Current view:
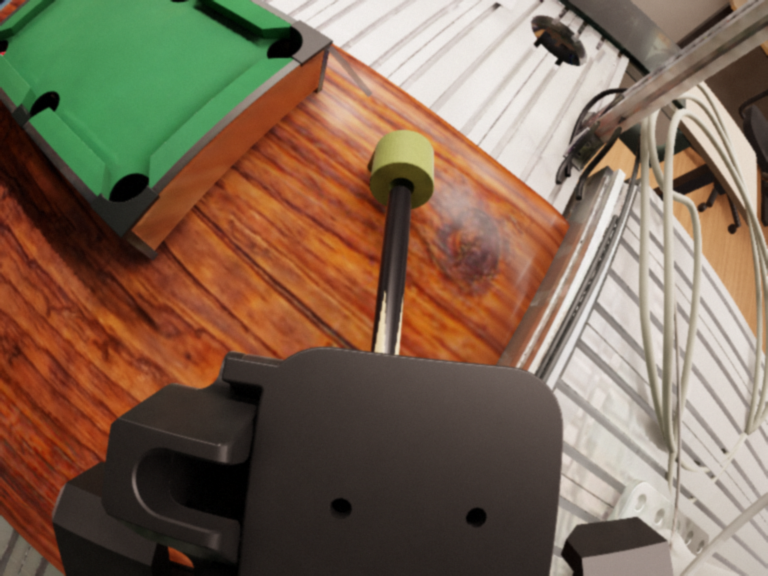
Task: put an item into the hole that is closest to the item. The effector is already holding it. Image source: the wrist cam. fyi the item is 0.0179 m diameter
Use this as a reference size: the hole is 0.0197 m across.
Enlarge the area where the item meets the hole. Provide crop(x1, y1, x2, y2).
crop(350, 160, 460, 270)
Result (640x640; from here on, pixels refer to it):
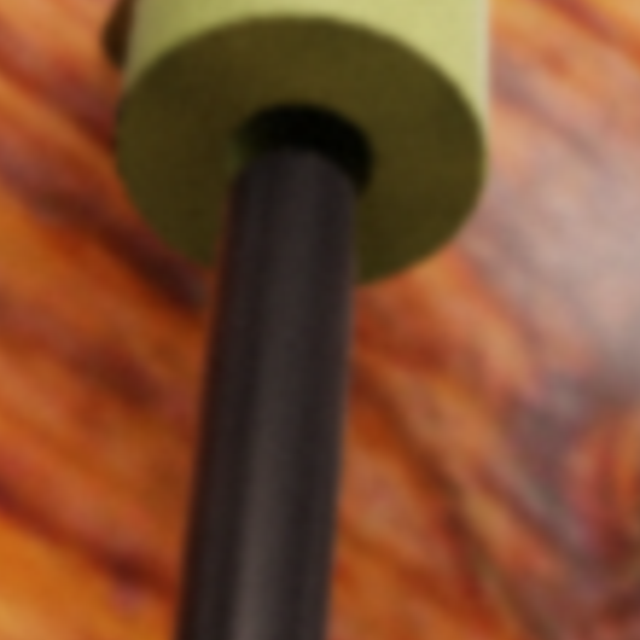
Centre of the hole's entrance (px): (300, 160)
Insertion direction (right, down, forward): [0.09, -0.82, 0.56]
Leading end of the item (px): (292, 188)
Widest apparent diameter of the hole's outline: 150 px
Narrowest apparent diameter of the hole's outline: 112 px
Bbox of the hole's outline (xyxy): [225, 103, 375, 215]
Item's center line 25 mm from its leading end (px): (280, 321)
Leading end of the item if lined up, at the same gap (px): (296, 205)
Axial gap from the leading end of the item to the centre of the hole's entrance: 9 mm
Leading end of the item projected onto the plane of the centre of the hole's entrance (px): (296, 143)
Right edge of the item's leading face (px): (351, 193)
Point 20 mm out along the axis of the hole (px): (291, 263)

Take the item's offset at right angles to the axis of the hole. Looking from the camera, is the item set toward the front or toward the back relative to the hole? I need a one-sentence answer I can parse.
It is set toward the front.

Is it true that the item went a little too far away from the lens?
No
